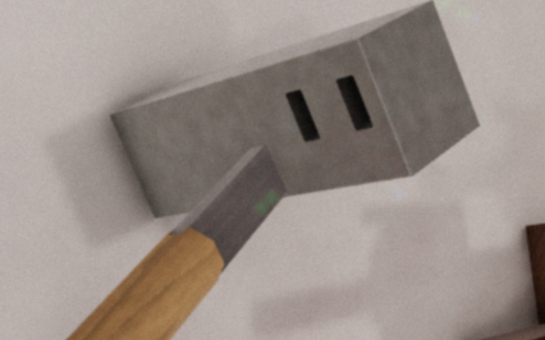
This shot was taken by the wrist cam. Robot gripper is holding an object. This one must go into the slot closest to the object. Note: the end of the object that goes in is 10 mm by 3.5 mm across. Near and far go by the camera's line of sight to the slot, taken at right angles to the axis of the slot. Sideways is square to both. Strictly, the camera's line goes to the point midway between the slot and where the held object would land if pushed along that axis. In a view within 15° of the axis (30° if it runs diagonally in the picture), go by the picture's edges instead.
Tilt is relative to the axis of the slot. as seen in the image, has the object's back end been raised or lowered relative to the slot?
it's been lowered.
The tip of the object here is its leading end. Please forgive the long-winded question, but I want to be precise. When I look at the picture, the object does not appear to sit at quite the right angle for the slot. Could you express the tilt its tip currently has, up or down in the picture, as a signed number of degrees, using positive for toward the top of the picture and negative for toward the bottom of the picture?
+11°
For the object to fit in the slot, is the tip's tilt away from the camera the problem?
Yes
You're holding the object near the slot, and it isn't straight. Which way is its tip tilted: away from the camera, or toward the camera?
away
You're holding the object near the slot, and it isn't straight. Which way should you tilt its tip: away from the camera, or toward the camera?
toward
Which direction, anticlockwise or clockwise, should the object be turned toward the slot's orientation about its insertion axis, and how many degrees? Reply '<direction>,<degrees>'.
anticlockwise,4
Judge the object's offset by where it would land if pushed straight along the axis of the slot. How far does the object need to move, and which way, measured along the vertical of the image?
2.4 mm toward the top
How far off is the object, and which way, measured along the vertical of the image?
2.4 mm toward the bottom
